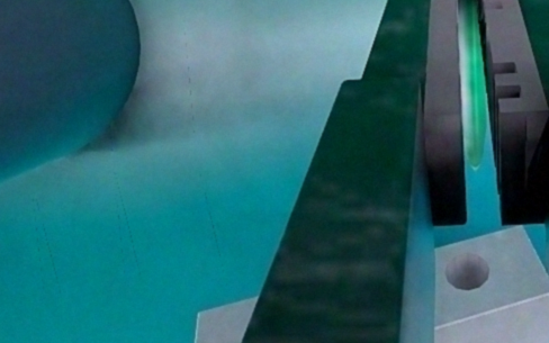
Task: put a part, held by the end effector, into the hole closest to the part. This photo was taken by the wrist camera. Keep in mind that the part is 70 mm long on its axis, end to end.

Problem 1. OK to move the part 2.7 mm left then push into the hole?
No. Swing the part's tail end 10.4° to the near side, pivoting on its leading end. Then make that move, and push it straight in.
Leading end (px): [475, 172]
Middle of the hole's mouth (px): [467, 271]
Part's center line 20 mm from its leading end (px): [471, 73]
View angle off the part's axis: 57.9°
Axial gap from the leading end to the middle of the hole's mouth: 28.2 mm
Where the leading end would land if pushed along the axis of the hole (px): [480, 273]
